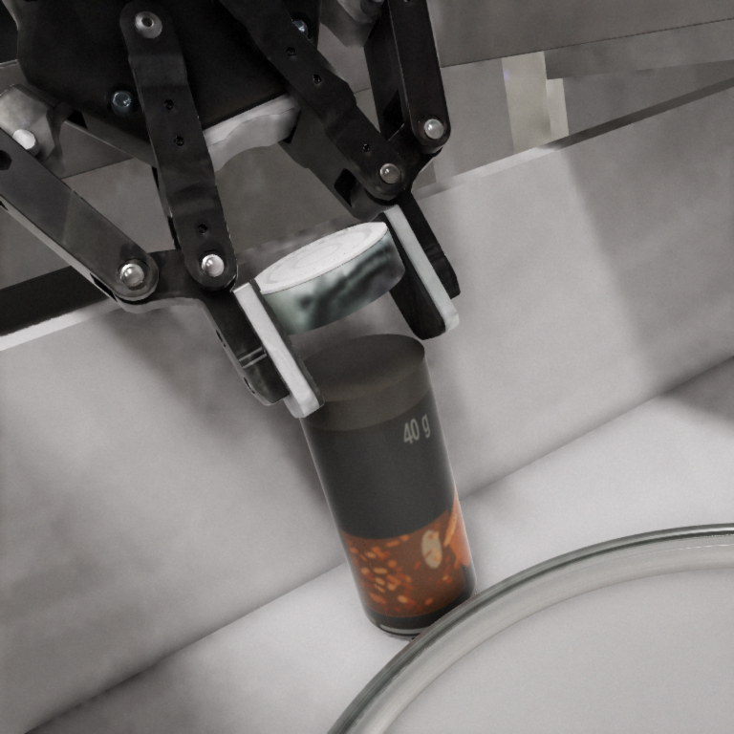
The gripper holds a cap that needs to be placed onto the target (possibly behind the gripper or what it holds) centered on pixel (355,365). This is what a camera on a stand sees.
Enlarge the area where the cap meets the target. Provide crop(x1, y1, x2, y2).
crop(250, 180, 490, 420)
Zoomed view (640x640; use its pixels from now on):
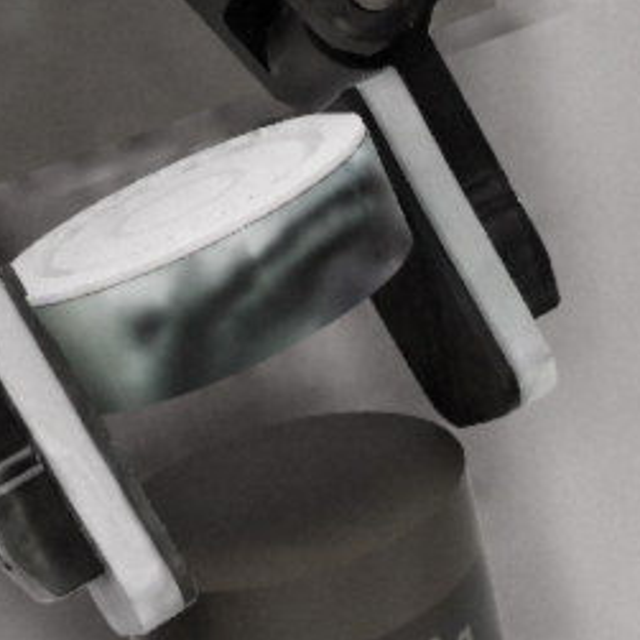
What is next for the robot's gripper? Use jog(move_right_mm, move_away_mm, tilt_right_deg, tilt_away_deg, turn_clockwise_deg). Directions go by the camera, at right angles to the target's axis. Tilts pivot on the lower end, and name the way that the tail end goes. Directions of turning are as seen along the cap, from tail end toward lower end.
jog(0.1, 0.3, 10, -4, 0)
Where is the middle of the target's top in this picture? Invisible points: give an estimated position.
(280, 494)
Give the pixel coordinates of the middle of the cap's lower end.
(230, 314)
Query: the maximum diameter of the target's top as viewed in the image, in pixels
375 px
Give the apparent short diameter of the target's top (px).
155 px
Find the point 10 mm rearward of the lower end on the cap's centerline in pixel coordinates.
(188, 227)
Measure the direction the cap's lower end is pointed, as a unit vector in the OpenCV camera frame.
[0.40, 0.84, 0.36]
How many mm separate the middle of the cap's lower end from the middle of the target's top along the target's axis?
21.1 mm
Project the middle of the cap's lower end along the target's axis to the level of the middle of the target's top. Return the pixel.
(280, 496)
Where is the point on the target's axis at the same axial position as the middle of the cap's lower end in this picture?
(230, 313)
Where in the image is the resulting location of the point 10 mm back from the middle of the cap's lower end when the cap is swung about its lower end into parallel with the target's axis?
(204, 222)
